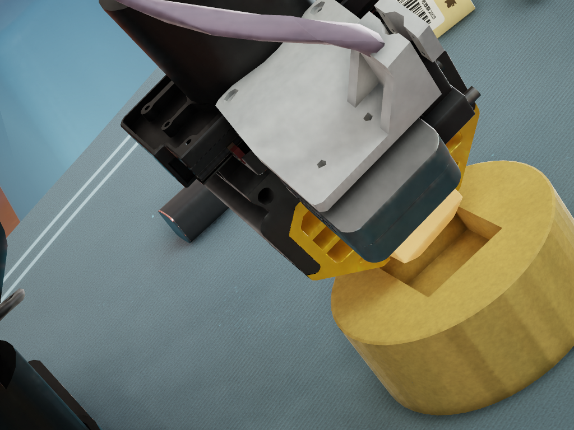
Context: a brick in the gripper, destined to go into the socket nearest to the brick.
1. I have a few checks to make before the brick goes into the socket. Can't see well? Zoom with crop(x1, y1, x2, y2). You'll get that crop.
crop(280, 70, 540, 330)
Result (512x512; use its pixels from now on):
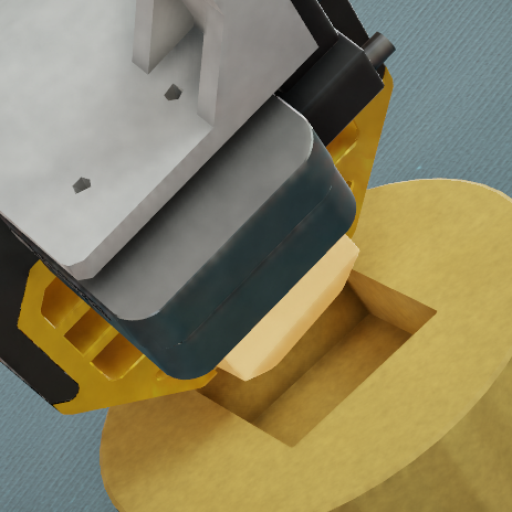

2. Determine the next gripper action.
Swing the brick's top 7° right, pivoting on its leading end. Move the brick 10 mm to the near side. Then guide it straight in.

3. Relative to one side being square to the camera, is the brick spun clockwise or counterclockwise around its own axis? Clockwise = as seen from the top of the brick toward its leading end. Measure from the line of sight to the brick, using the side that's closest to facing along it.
Counterclockwise

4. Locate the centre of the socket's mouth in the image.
[313, 351]

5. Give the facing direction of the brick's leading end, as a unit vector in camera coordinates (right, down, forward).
[0.63, 0.63, 0.45]

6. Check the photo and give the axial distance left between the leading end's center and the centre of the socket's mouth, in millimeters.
5 mm

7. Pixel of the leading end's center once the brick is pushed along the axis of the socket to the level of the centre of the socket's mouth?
[291, 332]

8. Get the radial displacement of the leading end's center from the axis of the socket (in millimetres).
10 mm
